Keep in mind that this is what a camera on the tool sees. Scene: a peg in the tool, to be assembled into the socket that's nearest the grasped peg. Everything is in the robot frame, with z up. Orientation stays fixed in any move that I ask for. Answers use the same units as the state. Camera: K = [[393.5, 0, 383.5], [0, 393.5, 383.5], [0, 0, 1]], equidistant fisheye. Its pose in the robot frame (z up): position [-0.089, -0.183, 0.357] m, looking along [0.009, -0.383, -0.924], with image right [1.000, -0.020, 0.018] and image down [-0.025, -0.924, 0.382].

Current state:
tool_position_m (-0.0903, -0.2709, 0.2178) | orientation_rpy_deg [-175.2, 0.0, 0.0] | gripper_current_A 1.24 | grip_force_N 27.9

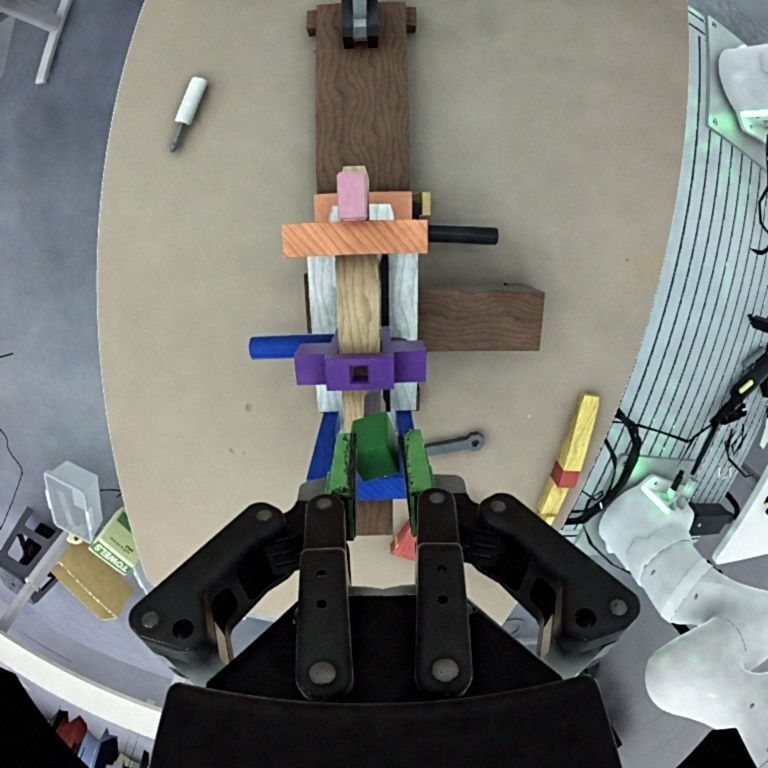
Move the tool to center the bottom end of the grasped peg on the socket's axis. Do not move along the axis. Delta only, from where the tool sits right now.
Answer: (-0.0080, 0.0046, 0.0000)

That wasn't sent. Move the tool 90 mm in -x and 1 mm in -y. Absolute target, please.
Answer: (-0.1803, -0.2719, 0.2178)
